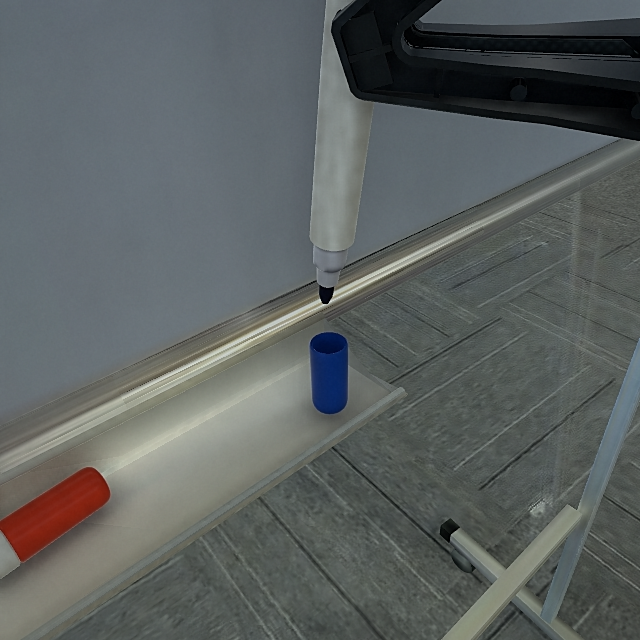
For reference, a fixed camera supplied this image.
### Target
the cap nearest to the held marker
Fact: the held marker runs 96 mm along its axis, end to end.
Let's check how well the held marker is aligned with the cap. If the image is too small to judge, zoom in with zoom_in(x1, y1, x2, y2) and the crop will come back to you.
zoom_in(260, 190, 450, 380)
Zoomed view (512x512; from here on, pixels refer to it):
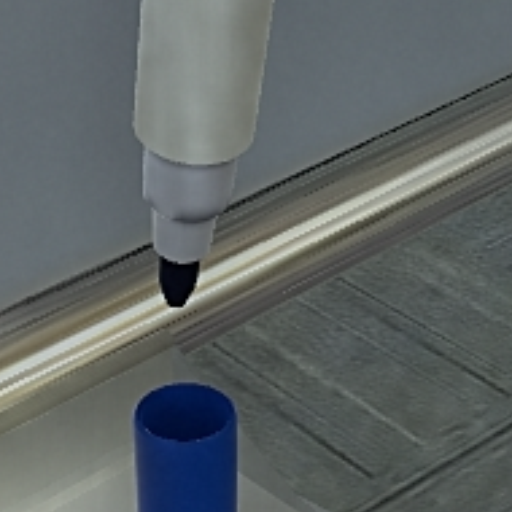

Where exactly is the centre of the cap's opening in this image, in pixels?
(184, 412)

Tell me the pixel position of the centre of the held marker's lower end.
(175, 305)

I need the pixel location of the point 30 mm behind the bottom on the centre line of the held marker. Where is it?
(203, 34)

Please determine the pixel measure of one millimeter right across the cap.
9.8

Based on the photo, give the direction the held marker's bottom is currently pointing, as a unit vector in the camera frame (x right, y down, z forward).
[-0.08, 0.75, 0.66]

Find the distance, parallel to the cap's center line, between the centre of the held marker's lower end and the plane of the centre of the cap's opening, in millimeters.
11.9 mm

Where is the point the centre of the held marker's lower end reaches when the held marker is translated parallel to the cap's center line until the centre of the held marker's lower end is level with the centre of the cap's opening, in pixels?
(176, 402)

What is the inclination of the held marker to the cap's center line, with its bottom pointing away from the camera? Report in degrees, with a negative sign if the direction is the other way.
6.1

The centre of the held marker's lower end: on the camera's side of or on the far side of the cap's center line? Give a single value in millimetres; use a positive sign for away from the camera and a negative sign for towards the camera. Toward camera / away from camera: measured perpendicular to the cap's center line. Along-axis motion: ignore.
1.7

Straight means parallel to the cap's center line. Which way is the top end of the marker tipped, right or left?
It's tipped right.

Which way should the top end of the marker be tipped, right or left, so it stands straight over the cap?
It should be tipped left.

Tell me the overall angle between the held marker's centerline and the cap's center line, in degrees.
8.0°
